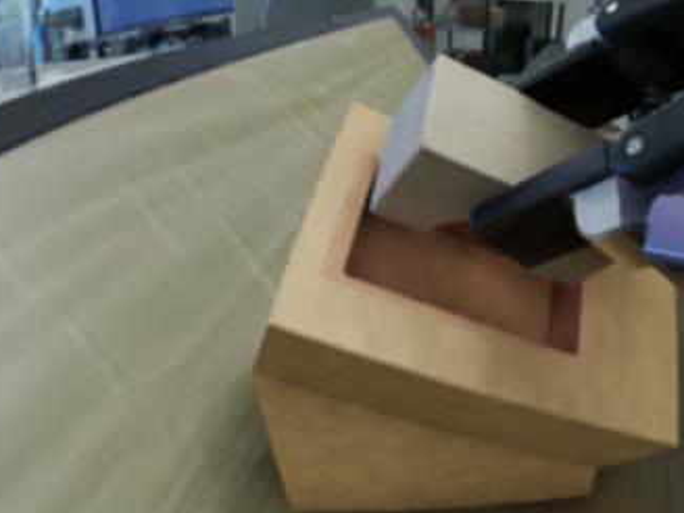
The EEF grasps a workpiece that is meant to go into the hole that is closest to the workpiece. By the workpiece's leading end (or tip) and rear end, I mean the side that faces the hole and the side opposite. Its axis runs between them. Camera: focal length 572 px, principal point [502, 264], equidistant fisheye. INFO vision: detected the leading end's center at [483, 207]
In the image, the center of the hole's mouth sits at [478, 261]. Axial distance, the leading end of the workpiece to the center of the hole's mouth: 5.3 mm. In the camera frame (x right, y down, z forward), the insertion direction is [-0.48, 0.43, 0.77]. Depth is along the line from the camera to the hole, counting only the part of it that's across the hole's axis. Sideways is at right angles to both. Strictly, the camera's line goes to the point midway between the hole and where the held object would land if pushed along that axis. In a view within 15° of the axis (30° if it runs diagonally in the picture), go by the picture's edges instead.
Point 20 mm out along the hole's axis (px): [515, 225]
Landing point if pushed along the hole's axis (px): [474, 216]
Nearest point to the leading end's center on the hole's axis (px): [487, 252]
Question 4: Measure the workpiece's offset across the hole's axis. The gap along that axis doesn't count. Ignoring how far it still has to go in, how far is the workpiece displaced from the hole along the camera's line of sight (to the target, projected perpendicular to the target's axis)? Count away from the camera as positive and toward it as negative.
+10.4 mm
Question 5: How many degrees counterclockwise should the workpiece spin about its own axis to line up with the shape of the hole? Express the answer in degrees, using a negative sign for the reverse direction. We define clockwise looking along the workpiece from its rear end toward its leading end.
-5
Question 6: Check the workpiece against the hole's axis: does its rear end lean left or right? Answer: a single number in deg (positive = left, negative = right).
-4
